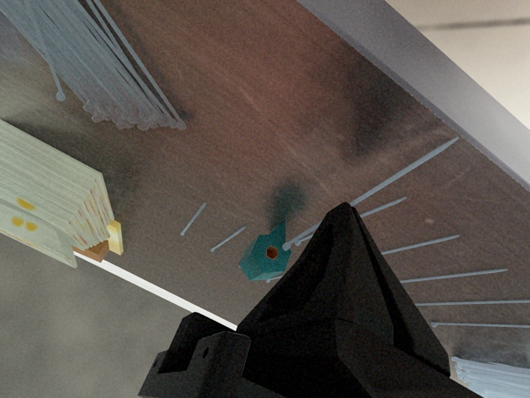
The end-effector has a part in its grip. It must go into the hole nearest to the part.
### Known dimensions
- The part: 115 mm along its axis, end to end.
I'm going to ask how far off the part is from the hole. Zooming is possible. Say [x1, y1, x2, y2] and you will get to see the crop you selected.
[230, 200, 330, 300]
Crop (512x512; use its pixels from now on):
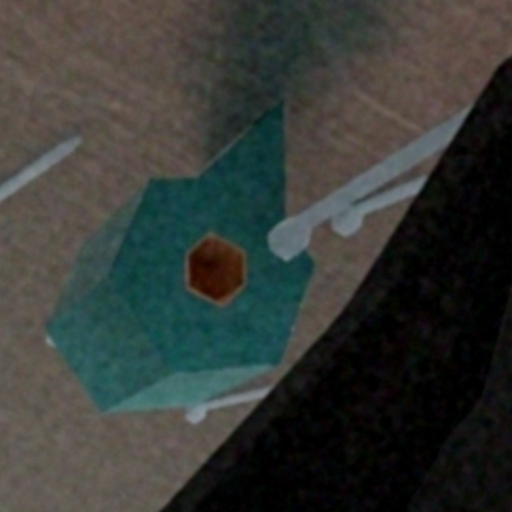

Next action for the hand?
Tilt the part's rear end 13 degrees left and 8 degrees down in the image, pivoting on its leading end. Move the part 2.7 mm up in the image. Then slide it straight in.

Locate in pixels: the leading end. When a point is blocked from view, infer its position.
(276, 246)

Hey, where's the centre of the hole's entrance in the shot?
(216, 269)

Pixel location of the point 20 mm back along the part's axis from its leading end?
(372, 187)

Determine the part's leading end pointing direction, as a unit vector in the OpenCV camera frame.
[-0.52, 0.48, 0.71]

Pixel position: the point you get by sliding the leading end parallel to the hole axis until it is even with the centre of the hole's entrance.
(213, 287)

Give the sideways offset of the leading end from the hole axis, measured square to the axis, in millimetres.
2.7
